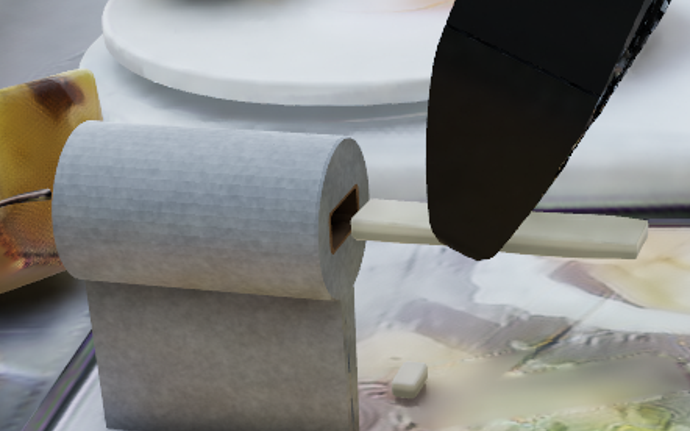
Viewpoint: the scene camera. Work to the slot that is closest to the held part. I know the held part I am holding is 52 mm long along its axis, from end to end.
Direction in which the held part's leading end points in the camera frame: [-0.95, -0.09, 0.31]
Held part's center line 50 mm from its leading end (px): [631, 240]
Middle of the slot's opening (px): [344, 218]
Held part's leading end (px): [359, 218]
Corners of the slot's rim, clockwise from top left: [355, 185], [358, 221], [332, 252], [330, 215]
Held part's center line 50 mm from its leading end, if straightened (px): [632, 238]
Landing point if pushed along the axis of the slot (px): [347, 217]
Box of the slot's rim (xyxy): [330, 185, 358, 252]
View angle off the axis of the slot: 72 deg
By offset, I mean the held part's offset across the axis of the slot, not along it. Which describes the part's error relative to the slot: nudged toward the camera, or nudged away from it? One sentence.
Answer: It's nudged away from the camera.
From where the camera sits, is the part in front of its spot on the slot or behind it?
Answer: behind
